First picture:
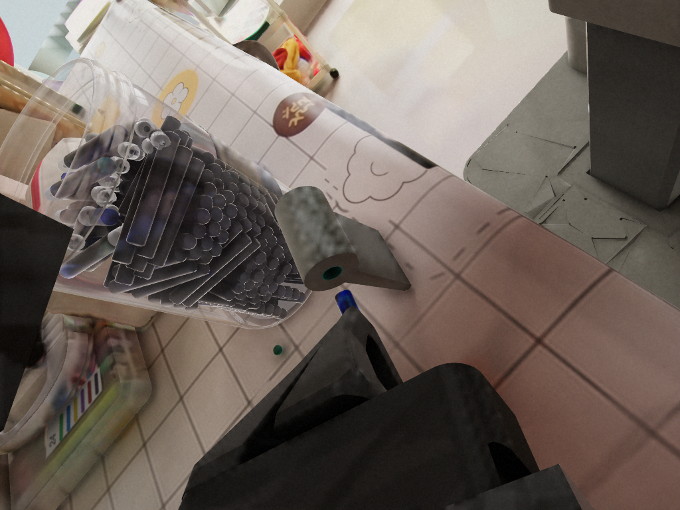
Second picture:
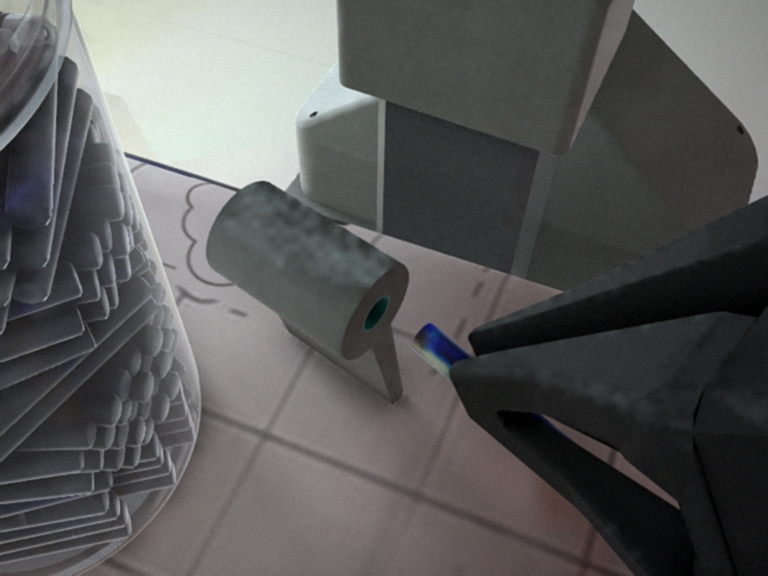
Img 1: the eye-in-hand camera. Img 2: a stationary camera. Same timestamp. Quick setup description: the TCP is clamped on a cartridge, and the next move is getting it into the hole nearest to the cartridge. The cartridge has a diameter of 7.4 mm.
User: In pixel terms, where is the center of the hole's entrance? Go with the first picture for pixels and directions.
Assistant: [332, 273]

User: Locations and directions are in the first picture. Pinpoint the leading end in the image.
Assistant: [341, 293]

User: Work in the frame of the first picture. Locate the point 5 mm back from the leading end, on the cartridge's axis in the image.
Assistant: [346, 304]

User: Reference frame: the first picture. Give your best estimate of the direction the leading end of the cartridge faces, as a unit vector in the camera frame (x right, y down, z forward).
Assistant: [-0.40, -0.82, 0.41]

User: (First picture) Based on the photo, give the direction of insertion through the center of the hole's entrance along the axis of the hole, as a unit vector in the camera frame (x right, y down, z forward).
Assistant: [-0.38, -0.75, 0.54]

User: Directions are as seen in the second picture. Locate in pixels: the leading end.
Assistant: [419, 333]

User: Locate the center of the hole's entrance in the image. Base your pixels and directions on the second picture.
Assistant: [376, 313]

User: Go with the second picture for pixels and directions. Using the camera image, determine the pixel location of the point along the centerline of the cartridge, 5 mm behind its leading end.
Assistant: [436, 347]

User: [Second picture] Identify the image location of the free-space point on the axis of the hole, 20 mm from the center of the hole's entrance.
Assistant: [445, 358]

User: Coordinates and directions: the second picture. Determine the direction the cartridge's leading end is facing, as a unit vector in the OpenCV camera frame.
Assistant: [-0.74, -0.62, 0.27]

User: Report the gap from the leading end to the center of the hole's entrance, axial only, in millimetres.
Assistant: 12.1 mm

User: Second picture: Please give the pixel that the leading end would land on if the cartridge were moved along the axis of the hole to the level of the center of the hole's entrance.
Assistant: [378, 307]

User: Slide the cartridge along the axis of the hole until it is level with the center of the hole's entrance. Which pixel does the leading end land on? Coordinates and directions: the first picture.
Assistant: [331, 271]

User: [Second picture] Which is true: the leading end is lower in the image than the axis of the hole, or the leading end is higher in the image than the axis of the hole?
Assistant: higher

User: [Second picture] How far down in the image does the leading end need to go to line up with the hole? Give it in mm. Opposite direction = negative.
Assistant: 1.5

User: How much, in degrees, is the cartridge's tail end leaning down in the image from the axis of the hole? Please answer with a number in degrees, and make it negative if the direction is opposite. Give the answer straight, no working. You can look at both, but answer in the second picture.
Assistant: 7

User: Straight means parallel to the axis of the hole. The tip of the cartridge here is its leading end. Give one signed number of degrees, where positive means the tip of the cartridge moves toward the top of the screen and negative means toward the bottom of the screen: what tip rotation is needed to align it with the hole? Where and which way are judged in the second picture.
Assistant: -7

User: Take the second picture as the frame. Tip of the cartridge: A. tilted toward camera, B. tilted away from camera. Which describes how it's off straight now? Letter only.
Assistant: A

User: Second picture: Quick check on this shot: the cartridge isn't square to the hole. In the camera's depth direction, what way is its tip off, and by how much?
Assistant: Toward the camera, 5°

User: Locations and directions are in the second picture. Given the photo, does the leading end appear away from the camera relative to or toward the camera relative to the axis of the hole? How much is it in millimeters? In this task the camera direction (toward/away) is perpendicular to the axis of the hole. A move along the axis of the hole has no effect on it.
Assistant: toward, 1.3 mm

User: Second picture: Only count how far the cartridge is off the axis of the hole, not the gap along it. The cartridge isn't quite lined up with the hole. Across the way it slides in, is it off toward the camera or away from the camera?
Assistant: toward

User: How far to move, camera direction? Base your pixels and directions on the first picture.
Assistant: 2.0 mm away from the camera.

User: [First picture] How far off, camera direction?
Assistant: 2.0 mm too close to the camera.

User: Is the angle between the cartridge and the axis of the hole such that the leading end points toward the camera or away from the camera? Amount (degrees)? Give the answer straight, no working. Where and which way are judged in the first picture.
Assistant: toward, 9 degrees
